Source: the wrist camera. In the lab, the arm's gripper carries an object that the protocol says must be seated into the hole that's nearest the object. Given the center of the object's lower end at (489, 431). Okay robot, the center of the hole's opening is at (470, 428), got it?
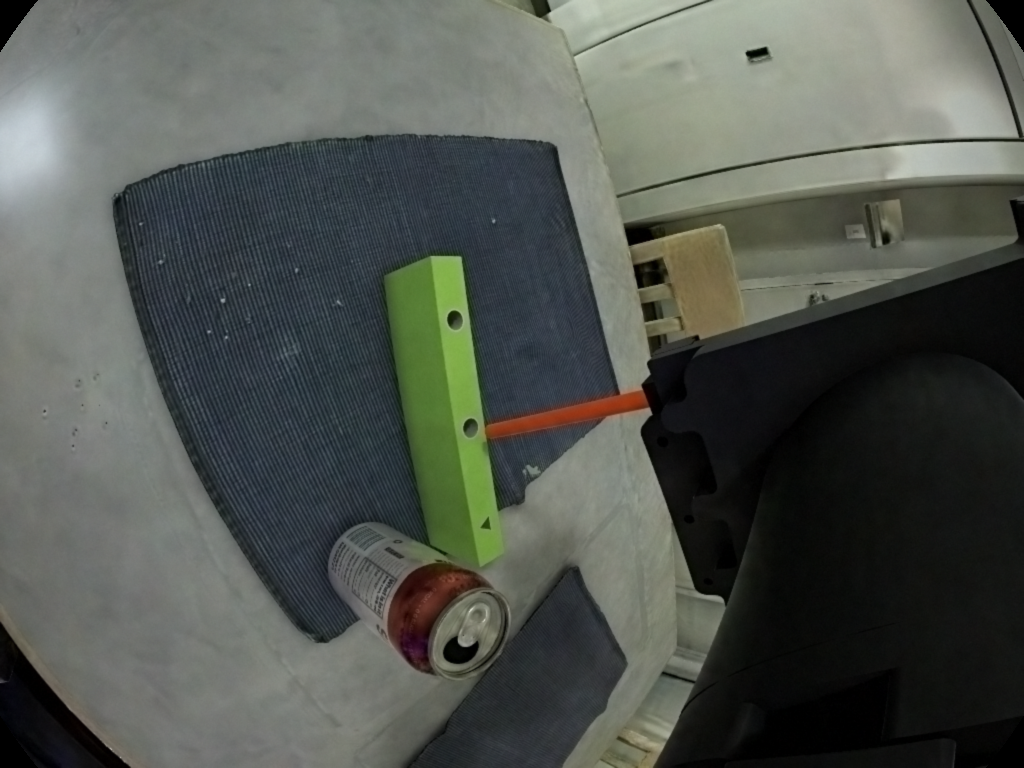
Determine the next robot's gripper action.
Swing the object's rear end 12 degrees toward the bottom of the picture and 4 degrees away from the viewer, pivoting on its leading end. Shift the object 1.6 mm away from the viewer. Then push it straight in.
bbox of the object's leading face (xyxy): [484, 424, 495, 438]
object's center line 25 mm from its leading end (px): (518, 426)
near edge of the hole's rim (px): (463, 427)
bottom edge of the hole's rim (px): (469, 437)
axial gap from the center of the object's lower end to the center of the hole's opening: 19.9 mm
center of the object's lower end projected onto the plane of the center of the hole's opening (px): (468, 429)
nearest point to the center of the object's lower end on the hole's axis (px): (491, 430)
